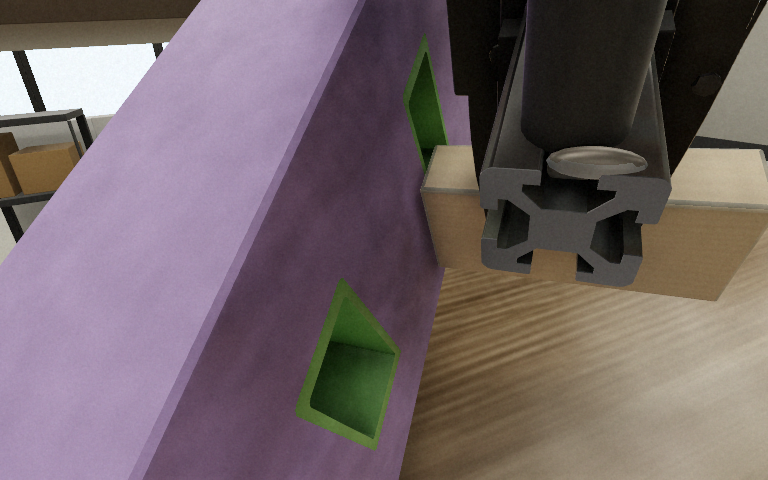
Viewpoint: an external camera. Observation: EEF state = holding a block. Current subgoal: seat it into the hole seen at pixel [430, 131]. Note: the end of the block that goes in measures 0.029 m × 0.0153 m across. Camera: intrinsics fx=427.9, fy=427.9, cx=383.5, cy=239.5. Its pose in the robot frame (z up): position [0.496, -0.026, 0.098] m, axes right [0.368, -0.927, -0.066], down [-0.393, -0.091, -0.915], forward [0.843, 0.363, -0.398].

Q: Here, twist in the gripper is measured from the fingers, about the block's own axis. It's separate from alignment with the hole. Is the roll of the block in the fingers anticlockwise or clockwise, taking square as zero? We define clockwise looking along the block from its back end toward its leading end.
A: anticlockwise
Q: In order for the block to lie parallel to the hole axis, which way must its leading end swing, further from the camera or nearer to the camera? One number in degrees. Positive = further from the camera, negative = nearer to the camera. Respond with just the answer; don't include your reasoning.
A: 0
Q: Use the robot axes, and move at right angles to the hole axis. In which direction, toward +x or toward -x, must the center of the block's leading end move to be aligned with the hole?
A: -x
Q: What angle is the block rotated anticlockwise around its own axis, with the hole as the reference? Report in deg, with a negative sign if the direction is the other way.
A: -7
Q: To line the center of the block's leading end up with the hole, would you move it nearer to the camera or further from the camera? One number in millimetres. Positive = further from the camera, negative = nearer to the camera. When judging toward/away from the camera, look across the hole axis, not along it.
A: -6.9
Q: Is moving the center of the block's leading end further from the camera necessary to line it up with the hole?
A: no
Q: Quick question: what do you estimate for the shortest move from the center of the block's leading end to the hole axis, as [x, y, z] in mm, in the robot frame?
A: [-1.8, 0.0, 19.3]
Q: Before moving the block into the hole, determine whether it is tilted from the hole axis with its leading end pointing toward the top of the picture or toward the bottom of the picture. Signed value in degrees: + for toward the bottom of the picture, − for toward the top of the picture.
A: 0
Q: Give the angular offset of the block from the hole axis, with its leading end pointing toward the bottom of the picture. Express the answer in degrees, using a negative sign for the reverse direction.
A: 0
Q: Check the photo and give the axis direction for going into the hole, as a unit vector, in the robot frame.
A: [0.00, 1.00, 0.00]
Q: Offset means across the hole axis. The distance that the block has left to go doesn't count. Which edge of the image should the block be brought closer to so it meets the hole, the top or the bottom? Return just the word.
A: top
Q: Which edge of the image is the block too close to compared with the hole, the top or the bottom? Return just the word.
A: bottom
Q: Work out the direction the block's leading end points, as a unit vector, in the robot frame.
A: [0.01, 1.00, 0.00]
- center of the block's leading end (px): (436, 209)
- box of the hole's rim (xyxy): [407, 48, 447, 199]
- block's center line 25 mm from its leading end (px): (543, 216)
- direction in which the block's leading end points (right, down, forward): [-0.93, -0.10, 0.37]
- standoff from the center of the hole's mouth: 0.4 mm
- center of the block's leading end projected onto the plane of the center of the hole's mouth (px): (434, 209)
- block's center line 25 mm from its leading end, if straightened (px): (544, 216)
